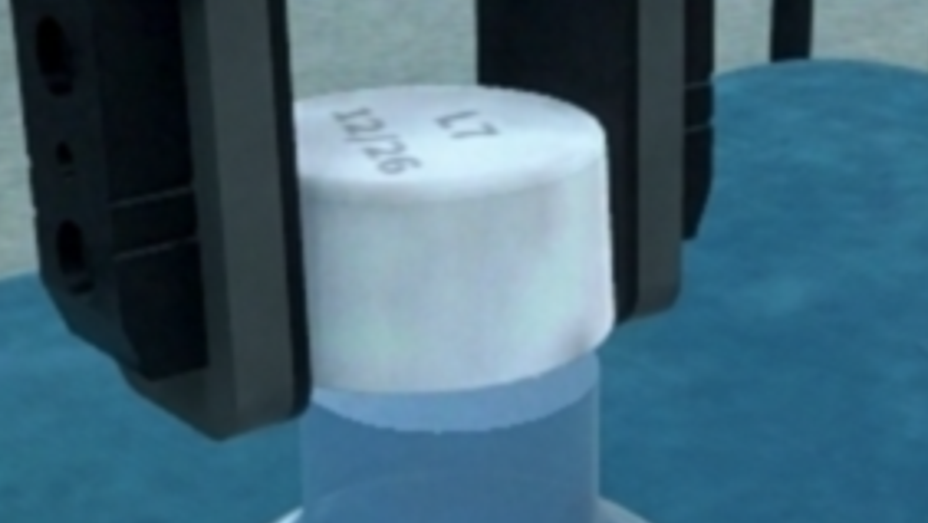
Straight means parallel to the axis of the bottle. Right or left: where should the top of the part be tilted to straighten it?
right
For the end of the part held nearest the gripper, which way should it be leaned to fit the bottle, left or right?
right
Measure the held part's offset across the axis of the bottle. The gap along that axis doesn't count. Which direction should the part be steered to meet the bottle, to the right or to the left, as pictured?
It should be steered to the right.
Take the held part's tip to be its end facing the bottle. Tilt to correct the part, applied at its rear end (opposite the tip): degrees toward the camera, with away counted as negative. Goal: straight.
3°
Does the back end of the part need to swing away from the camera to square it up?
No
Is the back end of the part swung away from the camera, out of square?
Yes
